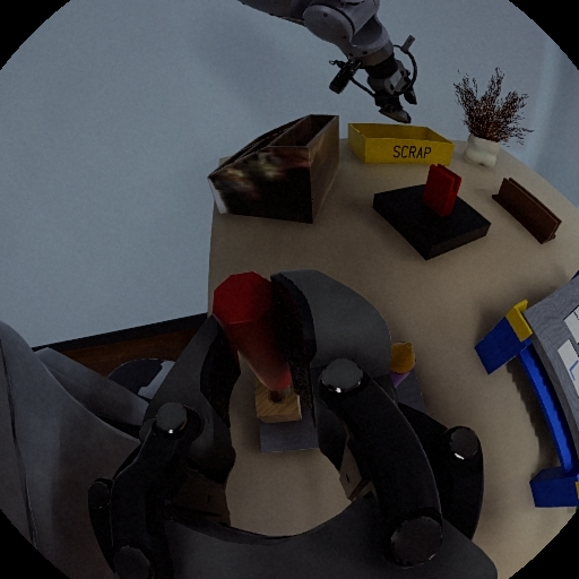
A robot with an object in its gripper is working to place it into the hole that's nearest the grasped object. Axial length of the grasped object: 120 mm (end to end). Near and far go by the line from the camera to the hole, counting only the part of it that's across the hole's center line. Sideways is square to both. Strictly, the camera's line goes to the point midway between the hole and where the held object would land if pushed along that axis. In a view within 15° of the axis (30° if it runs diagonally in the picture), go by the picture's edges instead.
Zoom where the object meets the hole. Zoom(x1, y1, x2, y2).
zoom(230, 320, 350, 440)
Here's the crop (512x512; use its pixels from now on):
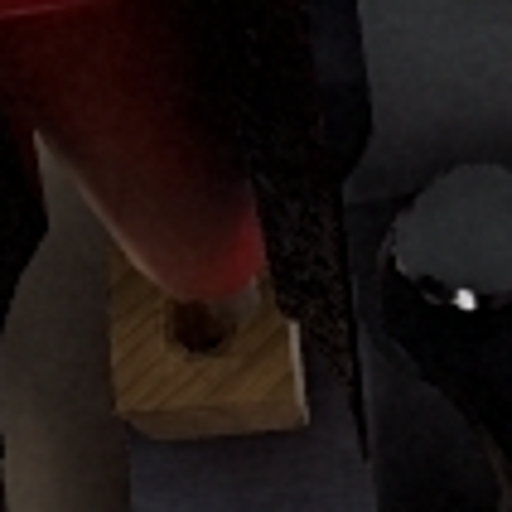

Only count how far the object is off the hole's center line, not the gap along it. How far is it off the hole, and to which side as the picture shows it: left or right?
7.0 mm to the right

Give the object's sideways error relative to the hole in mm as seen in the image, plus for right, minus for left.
+7.0 mm

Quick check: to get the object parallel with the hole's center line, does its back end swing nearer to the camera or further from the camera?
Further
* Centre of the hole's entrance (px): (197, 320)
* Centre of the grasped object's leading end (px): (234, 299)
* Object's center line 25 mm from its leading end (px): (216, 263)
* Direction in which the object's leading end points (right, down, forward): [0.08, 0.58, 0.81]
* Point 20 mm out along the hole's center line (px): (177, 288)
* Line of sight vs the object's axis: 14°

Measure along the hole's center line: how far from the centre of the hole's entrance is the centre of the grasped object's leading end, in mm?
Unclear from this far: about 0 to 4 mm. A closer look would help.
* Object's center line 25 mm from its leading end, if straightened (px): (213, 255)
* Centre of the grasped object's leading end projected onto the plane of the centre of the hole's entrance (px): (235, 302)
